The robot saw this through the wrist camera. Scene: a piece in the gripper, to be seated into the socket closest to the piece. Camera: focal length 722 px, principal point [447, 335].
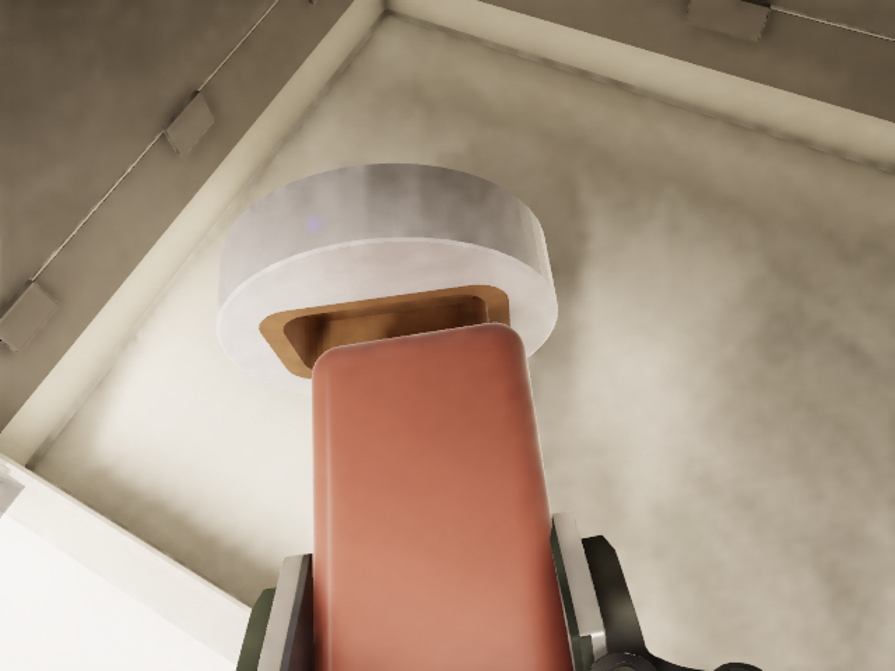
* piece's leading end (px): [422, 352]
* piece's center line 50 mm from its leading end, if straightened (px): [439, 541]
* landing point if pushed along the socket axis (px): [418, 312]

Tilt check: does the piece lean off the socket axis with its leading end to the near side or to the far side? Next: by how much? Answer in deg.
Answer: near side, 1°

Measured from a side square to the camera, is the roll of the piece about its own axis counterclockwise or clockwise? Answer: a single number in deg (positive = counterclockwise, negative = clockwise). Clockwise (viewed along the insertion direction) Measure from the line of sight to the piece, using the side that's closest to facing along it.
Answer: 9
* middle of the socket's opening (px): [391, 336]

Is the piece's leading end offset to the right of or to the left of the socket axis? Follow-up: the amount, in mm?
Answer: right, 8.3 mm

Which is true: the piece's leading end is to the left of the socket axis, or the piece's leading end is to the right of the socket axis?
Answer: right
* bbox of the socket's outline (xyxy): [274, 290, 492, 375]
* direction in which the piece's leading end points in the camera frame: [-0.09, -0.89, 0.45]

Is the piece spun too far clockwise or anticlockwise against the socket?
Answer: anticlockwise

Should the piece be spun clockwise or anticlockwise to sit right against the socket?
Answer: clockwise

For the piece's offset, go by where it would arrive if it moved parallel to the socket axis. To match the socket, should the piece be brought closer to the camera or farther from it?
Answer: Farther
